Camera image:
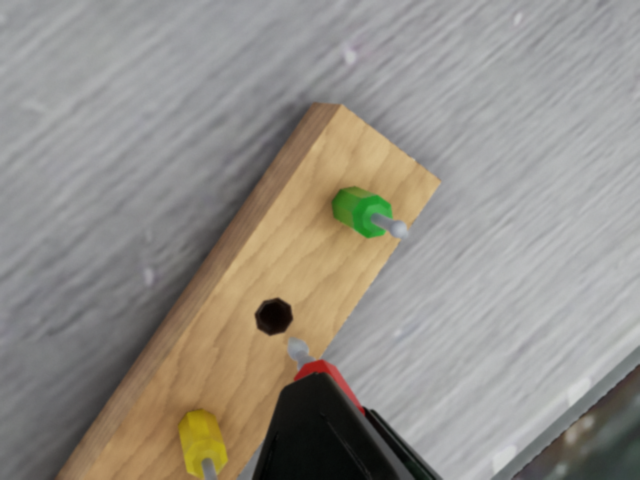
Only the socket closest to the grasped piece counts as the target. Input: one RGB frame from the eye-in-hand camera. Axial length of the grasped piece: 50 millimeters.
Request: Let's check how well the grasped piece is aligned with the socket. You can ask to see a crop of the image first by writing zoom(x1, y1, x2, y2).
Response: zoom(230, 280, 350, 400)
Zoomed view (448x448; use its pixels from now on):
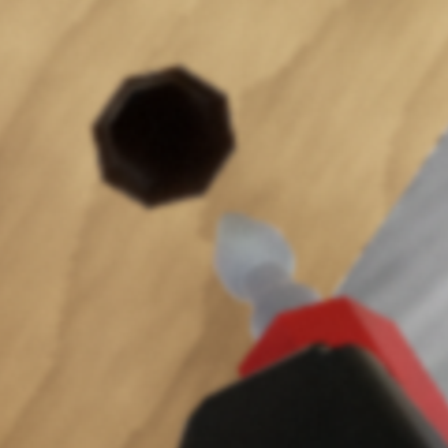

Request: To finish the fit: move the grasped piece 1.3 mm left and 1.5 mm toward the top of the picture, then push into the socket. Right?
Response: No. Swing the grasped piece's rear end 3 degrees left and 10 degrees toward the top of the picture, pivoting on its leading end. Then make that move, and push it straight in.

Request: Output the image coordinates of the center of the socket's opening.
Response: (164, 137)

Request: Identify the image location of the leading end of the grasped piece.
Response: (230, 222)

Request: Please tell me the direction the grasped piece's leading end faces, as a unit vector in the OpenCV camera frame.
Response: [-0.31, -0.36, 0.88]

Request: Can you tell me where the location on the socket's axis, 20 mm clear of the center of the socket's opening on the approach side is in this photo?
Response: (237, 238)

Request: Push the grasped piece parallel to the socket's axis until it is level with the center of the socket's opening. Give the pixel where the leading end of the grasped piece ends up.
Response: (183, 157)
